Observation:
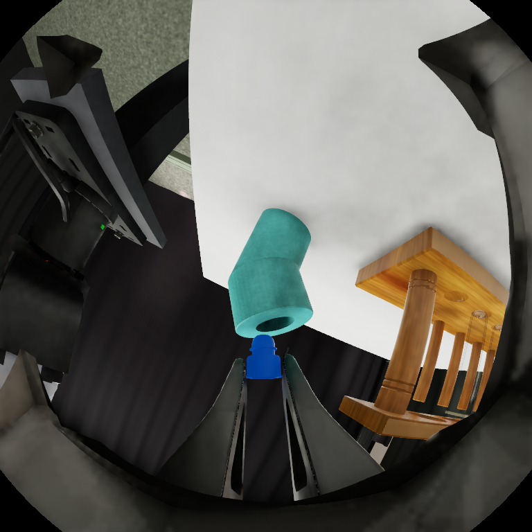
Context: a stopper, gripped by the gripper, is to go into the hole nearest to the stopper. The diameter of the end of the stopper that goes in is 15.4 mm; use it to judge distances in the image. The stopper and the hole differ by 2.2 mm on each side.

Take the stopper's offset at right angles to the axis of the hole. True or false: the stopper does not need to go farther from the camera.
False
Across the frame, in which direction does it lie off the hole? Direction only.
left
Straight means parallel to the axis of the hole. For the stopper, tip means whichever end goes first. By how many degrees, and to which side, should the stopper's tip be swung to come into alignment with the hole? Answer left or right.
11 degrees, left
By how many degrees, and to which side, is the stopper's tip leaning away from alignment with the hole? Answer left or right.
11 degrees, right
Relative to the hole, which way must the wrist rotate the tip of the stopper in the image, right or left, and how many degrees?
Left, 11 degrees
